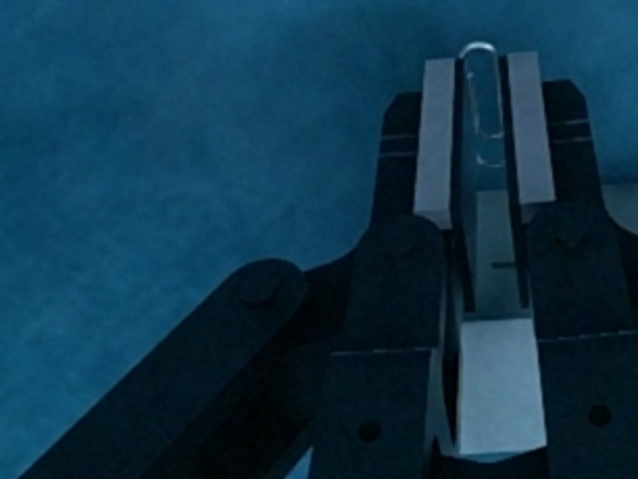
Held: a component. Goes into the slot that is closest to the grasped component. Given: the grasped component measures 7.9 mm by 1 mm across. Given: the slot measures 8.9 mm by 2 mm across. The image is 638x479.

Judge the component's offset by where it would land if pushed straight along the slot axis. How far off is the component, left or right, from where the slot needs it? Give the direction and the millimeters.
3.4 mm left

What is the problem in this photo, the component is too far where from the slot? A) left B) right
A

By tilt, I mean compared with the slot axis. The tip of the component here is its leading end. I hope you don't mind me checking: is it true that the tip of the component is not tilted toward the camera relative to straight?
Yes

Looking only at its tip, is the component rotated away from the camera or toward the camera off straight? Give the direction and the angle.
Away from the camera, 13.3°

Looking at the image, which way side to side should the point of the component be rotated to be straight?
Left

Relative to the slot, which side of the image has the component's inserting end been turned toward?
Right

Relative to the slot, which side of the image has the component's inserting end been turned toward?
Right
